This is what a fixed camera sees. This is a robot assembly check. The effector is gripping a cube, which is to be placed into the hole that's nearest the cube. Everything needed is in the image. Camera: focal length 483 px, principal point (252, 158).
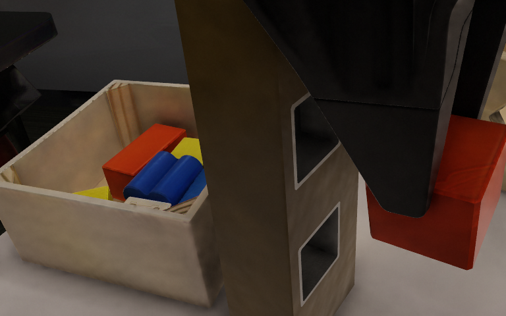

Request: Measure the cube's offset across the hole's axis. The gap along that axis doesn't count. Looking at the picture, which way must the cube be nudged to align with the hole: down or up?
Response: Up
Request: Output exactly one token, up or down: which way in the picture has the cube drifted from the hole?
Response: down
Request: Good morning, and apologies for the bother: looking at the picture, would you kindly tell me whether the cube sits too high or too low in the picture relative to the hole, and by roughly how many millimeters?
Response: Too low, by 8 mm
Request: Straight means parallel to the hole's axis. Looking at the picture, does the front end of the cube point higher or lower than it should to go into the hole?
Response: lower
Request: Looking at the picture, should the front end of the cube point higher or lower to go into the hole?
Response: higher
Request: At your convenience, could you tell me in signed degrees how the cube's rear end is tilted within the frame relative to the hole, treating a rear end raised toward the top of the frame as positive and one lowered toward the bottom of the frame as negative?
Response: +2°
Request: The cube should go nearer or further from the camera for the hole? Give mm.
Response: Further, 15 mm.
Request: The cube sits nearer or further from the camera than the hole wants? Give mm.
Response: Nearer, 15 mm.
